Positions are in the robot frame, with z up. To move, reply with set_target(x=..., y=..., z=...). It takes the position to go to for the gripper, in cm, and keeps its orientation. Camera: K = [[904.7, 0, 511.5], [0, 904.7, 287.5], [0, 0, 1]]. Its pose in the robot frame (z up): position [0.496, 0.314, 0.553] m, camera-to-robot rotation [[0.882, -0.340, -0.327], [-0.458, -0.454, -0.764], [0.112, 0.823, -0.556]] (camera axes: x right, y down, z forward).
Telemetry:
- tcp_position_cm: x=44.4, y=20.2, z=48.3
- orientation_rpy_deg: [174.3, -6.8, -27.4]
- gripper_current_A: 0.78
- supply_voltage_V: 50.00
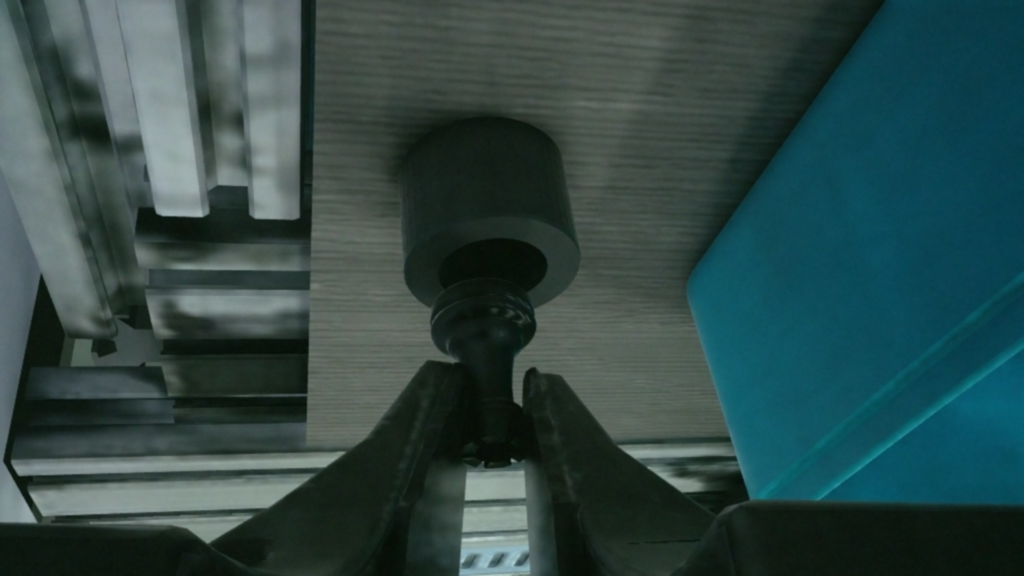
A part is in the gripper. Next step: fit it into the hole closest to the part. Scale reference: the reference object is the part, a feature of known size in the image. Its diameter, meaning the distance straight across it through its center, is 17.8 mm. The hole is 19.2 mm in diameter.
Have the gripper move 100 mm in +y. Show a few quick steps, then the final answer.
Now at x=44.4, y=20.2, z=48.3
Move by x=0.0, y=10.0, z=0.0
x: 44.4 + 0.0 = 44.4
y: 20.2 + 10.0 = 30.2
z: 48.3 + 0.0 = 48.3
=> set_target(x=44.4, y=30.2, z=48.3)
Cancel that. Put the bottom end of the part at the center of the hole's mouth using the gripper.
set_target(x=44.6, y=20.0, z=47.5)
